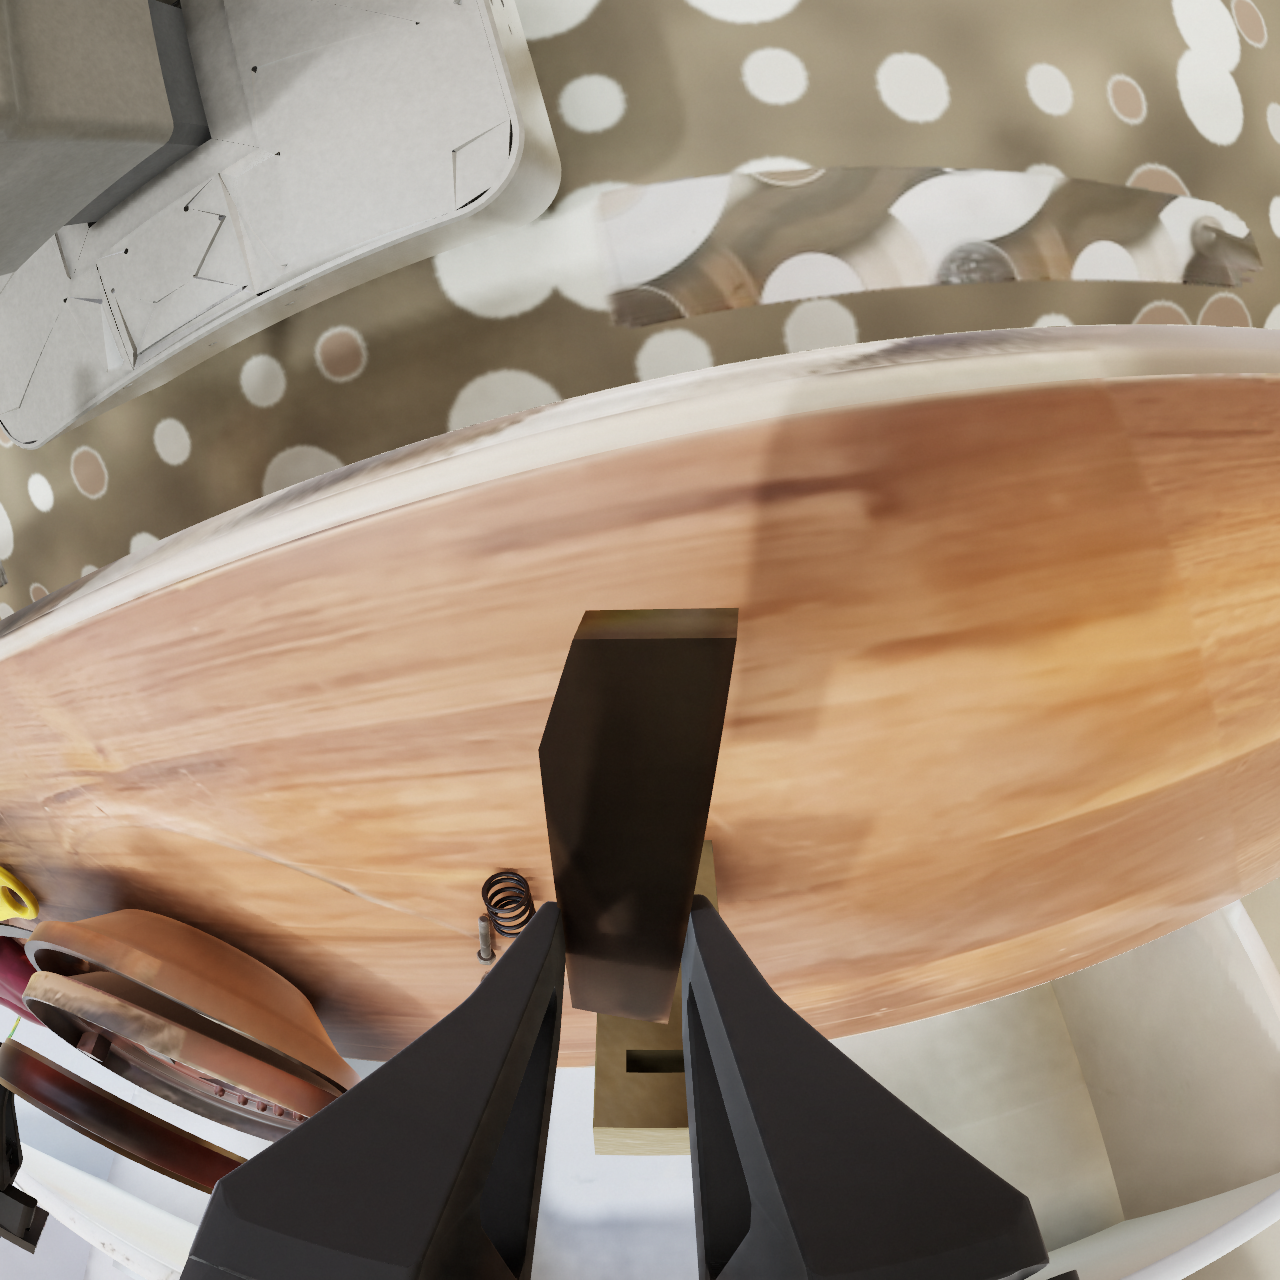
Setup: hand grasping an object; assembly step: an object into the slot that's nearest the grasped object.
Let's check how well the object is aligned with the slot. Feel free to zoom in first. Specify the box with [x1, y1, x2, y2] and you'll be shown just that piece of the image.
[420, 750, 800, 1130]
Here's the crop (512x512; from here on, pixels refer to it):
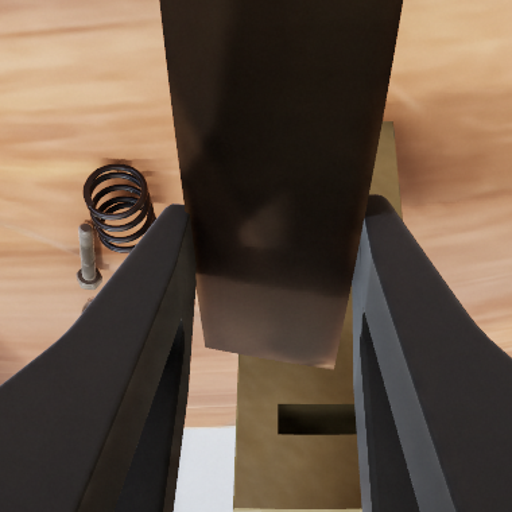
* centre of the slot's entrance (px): [334, 419]
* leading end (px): [272, 344]
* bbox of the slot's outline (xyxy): [277, 403, 391, 434]
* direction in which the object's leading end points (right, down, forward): [-0.04, 0.83, 0.56]
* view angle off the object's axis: 23°
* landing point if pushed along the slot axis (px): [268, 408]

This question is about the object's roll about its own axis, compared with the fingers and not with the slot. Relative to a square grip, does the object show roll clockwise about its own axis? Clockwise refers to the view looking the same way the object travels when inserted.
yes

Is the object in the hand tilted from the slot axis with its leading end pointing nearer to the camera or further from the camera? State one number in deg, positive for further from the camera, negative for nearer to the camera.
-1

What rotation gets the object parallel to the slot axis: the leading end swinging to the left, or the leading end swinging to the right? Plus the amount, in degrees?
left, 1°

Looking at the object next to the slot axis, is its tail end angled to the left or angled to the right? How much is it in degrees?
left, 1°

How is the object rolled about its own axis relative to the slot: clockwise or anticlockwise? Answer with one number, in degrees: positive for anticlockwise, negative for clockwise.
-9

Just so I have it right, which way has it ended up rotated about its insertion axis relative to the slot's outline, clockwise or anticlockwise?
Clockwise

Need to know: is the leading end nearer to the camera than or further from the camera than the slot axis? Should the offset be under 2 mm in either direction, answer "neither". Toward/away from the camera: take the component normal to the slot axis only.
neither

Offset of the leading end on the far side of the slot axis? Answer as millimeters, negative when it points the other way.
0.2
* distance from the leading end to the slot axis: 12.9 mm
